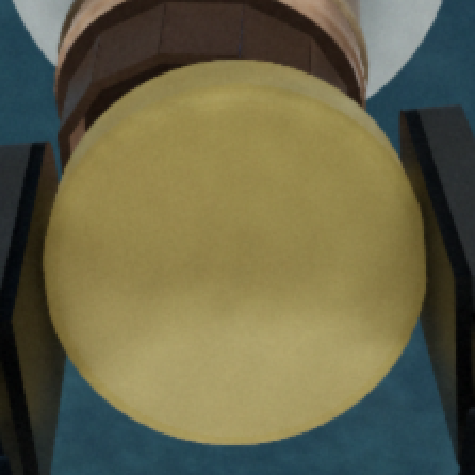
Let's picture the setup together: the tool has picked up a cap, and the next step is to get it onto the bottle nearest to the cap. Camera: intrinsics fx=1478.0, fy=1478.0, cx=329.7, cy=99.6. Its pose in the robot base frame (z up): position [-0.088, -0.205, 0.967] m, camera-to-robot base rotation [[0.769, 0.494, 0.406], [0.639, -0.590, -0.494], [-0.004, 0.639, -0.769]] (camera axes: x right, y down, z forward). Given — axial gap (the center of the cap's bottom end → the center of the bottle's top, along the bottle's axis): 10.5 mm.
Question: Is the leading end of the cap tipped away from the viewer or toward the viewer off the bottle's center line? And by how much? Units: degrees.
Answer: away, 25 deg

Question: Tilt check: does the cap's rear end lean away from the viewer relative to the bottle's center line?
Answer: no

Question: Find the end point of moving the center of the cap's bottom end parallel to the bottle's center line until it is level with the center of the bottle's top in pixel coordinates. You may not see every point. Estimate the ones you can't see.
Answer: (239, 167)

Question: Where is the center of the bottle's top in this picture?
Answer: (203, 166)

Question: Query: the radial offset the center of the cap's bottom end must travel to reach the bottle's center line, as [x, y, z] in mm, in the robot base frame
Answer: [-3.3, -2.7, 0.0]

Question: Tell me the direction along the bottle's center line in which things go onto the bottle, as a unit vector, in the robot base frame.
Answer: [0.00, 0.00, -1.00]

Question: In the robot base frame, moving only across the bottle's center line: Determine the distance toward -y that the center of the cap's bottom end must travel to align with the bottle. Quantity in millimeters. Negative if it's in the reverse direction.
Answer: 3

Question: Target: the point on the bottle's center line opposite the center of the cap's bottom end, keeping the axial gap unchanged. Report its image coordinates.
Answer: (197, 229)

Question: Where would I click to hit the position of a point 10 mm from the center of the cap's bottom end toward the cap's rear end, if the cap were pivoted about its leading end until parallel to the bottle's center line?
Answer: (229, 295)

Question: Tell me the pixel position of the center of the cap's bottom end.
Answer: (234, 229)

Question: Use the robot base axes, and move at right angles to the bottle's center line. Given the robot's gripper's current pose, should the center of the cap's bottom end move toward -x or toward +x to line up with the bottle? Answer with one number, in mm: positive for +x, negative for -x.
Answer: -3

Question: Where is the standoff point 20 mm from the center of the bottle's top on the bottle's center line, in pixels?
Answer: (190, 291)
